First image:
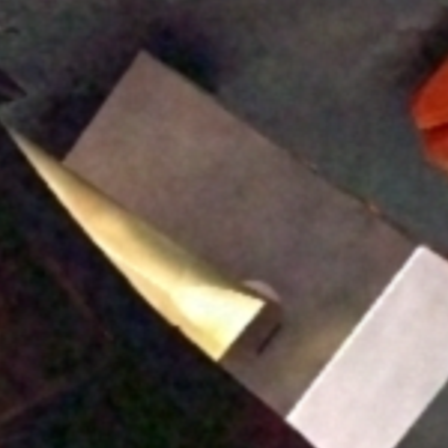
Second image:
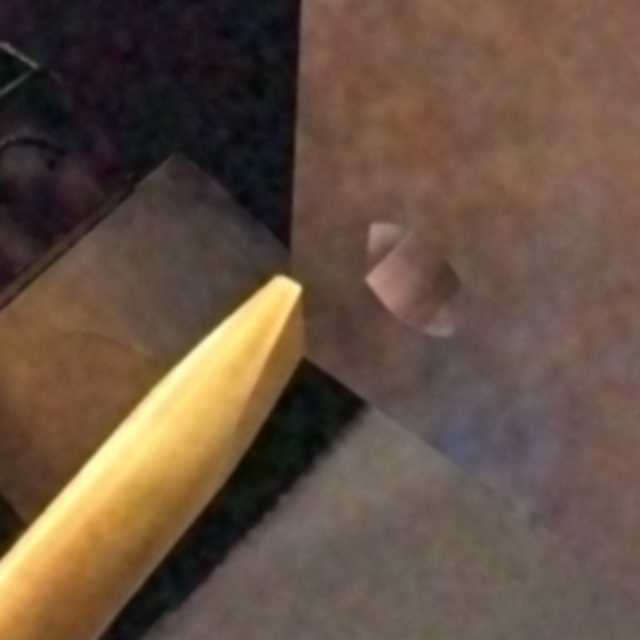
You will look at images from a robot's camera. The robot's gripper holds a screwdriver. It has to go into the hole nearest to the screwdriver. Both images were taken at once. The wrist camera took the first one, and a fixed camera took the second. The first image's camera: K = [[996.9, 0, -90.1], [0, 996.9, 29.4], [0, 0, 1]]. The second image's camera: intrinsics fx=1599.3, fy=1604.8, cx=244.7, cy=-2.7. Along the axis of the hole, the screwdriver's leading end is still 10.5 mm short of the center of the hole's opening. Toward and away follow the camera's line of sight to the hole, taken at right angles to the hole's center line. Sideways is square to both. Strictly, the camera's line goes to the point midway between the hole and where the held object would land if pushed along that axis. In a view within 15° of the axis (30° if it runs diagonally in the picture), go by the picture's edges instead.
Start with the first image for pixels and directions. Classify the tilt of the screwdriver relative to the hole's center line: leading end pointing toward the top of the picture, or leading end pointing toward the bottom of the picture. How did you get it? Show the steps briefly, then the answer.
Leading end at (236, 327)
30 mm back along its center line: (111, 245)
If it were straight, that would be at (104, 263)
The difference has a component of 19.0 px toward the top of the picture
At about 7.08 px/mm, that's 19.0 / 7.08 = 2.7 mm
Its tail end leans asin(2.7 / 30) = 5° that way, so its leading end points toward the bottom of the picture
Answer: down
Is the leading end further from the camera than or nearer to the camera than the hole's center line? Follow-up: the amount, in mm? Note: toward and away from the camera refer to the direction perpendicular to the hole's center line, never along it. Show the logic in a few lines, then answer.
The first image: leading end at (236, 327), hole at (244, 324)
The second image: leading end at (294, 311), hole at (411, 280)
Let g be the gap along the axis, d the offset away from the first image's camera, and s the offset downward in the first image
s ≈ 1.0 mm
In the first image it looks 0.8 mm out along the axis: 0.64 g + 0.77 d = 0.8
In the second image it looks 10.8 mm out along the axis: 0.85 g - 0.31 d - 0.42 s = 10.8
Solving: g = 10.4 mm, d = -7.6 mm
Answer: 7.6 mm nearer
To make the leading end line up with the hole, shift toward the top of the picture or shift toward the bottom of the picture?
up
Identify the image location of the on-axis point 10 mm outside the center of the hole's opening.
(205, 305)
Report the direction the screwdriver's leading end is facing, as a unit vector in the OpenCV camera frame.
[0.74, 0.52, 0.43]
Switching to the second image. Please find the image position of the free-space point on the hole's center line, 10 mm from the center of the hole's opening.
(354, 341)
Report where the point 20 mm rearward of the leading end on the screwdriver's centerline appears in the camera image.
(172, 454)
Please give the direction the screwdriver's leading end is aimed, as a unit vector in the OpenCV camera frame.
[0.61, -0.60, 0.51]
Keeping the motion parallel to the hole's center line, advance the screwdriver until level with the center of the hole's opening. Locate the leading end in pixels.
(354, 250)
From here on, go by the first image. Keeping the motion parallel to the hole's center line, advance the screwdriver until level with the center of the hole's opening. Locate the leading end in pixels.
(277, 347)
